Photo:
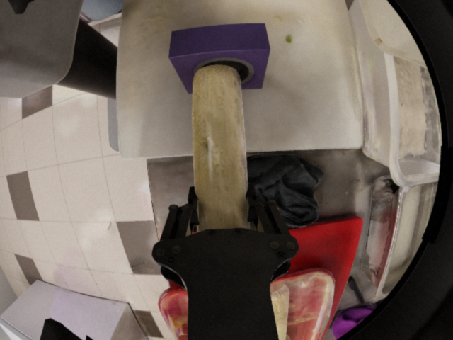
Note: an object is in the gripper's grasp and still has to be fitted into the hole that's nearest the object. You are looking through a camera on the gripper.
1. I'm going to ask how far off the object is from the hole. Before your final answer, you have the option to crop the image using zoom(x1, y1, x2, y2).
zoom(70, 20, 350, 300)
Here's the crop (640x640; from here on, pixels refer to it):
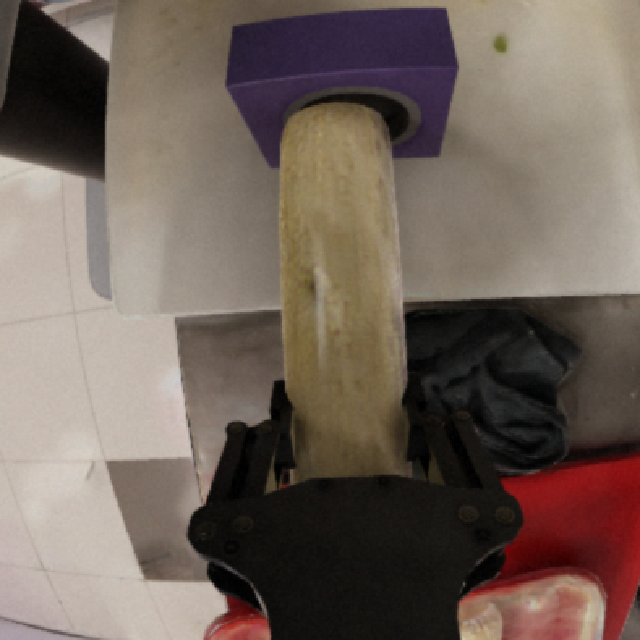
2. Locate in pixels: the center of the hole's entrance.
[352, 123]
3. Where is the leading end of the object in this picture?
[335, 120]
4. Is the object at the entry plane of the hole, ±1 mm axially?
Yes
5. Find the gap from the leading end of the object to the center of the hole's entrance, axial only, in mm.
0
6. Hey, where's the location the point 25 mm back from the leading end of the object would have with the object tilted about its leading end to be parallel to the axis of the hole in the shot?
[336, 170]
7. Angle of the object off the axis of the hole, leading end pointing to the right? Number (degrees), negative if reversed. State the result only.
0
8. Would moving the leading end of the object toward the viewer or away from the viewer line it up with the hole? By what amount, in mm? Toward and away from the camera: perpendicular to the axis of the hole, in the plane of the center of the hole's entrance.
3 mm away
